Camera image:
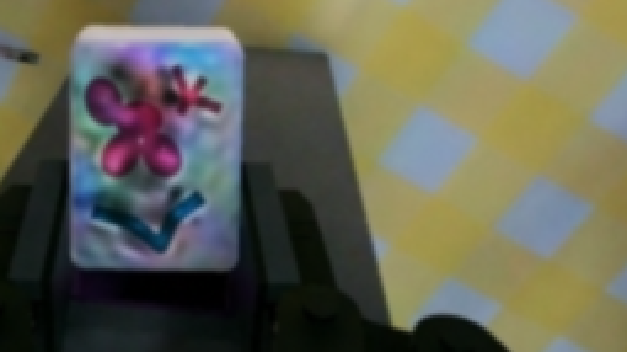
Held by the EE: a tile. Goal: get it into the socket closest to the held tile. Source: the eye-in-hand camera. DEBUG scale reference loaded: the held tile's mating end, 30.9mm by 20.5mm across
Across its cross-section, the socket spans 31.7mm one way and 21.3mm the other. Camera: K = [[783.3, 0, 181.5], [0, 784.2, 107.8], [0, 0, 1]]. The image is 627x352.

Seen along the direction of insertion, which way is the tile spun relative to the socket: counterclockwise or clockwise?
It's spun counterclockwise.
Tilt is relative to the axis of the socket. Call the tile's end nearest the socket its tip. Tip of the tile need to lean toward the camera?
No
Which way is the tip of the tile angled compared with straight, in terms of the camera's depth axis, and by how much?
Toward the camera, 10°
